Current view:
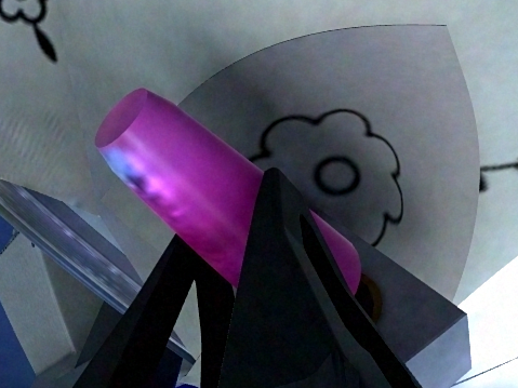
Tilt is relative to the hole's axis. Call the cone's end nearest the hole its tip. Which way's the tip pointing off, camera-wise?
Away from the camera.
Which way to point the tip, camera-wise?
Toward the camera.
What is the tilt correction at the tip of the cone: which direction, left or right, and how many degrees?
Left, 17.4°
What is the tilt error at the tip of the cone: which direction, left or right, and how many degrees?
Right, 17.4°
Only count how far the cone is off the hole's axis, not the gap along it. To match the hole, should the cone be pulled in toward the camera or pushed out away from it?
Pushed out
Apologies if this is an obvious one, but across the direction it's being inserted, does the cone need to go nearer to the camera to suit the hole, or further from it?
further
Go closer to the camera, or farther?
Farther.
